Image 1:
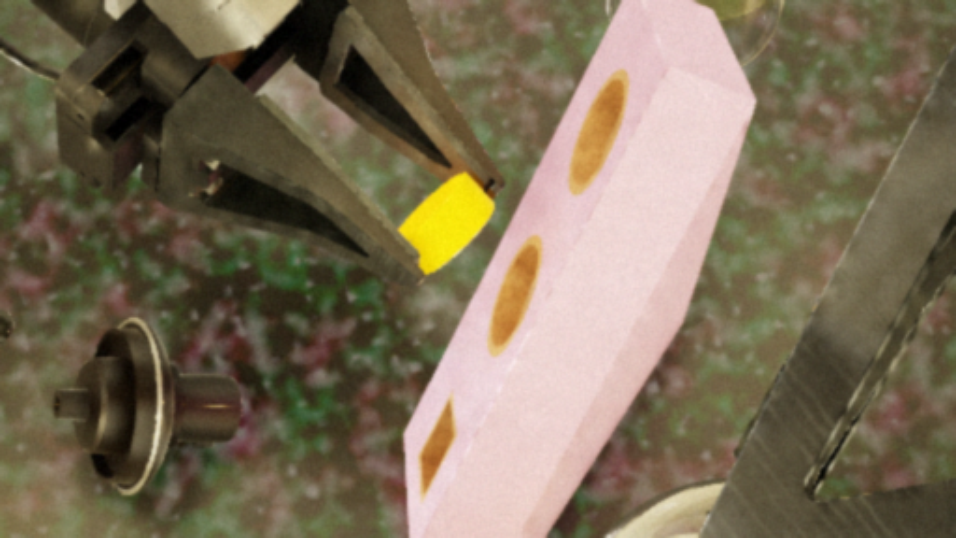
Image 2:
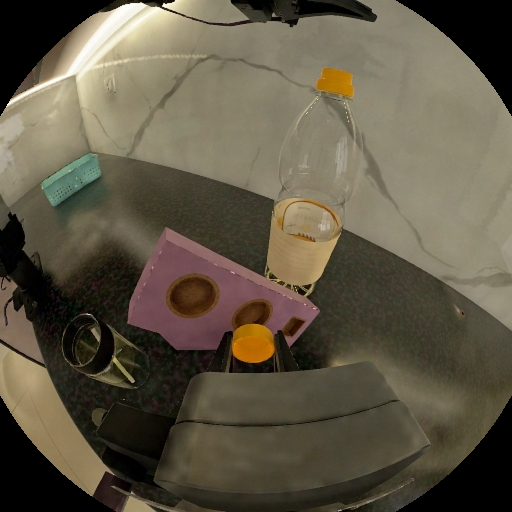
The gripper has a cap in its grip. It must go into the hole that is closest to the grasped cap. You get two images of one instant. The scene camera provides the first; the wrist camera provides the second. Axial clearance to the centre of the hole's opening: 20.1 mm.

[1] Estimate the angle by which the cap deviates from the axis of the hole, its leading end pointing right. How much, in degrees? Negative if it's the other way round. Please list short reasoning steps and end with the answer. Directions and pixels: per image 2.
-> Leading end at (252, 337)
10 mm back along its center line: (252, 347)
If it were straight, that would be at (258, 347)
The difference has a component of 5.3 px left
At about 1.46 px/mm, that's 5.3 / 1.46 = 3.6 mm
Its back end leans asin(3.6 / 10) = 21° that way, so its leading end points right
Answer: 21
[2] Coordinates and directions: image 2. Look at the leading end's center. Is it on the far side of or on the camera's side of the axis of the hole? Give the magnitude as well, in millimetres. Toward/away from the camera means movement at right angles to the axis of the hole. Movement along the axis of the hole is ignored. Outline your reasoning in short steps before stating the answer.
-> Image 2: leading end at (252, 337), hole at (252, 316)
Image 1: leading end at (459, 240), hole at (514, 295)
Let g be the gap along the axis, d the offset away from image 2's camera, and s the offset to the right in image 2
s ≈ -8.1 mm
In image 2 it looks 12.5 mm out along the axis: 0.76 g + 0.65 d + 0.02 s = 12.5
In image 1 it looks 19.7 mm out along the axis: 0.97 g + 0.22 d - 0.15 s = 19.7
Solving: g = 19.9 mm, d = -3.8 mm
Answer: 3.8 mm to the camera's side
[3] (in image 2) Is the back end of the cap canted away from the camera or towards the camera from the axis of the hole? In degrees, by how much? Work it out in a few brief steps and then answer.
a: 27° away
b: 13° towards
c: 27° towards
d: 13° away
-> Leading end at (252, 337)
10 mm back along its center line: (252, 347)
If it were straight, that would be at (258, 347)
The difference has a component of 1.7 px towards the camera
At about 0.78 px/mm, that's 1.7 / 0.78 = 2.2 mm
Its back end leans asin(2.2 / 10) = 13° that way, so its leading end points away from the camera
Answer: b
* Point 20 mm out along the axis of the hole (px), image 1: (449, 271)
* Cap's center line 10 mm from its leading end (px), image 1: (434, 215)
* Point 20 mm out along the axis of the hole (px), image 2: (264, 334)
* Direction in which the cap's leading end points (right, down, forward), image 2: [0.00, -0.39, 0.92]
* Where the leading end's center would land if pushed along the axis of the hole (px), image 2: (242, 319)
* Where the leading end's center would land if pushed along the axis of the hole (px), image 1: (524, 265)
